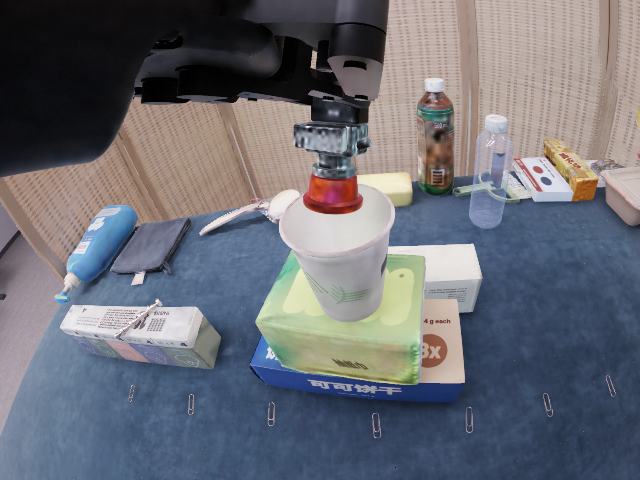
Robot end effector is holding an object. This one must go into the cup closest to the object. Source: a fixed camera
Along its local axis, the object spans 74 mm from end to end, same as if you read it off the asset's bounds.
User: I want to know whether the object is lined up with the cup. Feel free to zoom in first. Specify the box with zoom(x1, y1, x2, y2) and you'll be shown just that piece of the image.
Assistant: zoom(180, 70, 420, 310)
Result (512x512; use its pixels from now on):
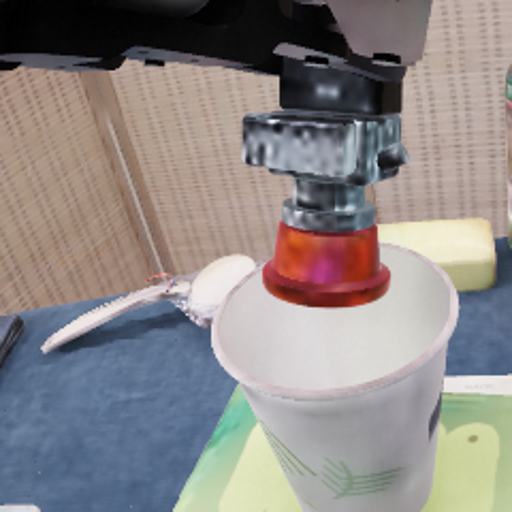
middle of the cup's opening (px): (332, 307)
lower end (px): (326, 287)
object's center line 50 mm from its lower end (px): (331, 113)
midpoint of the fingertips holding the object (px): (326, 35)
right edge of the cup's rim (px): (445, 284)
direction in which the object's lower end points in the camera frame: [-0.02, 0.89, 0.45]
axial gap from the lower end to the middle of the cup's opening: 7.0 mm
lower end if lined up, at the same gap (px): (328, 288)
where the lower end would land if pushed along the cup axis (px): (330, 306)
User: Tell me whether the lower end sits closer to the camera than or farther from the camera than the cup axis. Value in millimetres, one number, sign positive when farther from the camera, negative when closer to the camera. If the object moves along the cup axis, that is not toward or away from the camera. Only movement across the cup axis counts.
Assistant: 0.8
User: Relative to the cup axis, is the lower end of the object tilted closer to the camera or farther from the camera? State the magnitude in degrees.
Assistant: closer, 13.7 degrees
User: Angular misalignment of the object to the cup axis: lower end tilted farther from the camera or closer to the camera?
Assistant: closer
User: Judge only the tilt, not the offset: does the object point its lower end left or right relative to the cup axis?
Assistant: left
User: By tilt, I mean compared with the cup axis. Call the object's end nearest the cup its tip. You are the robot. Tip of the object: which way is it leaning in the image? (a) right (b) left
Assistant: b
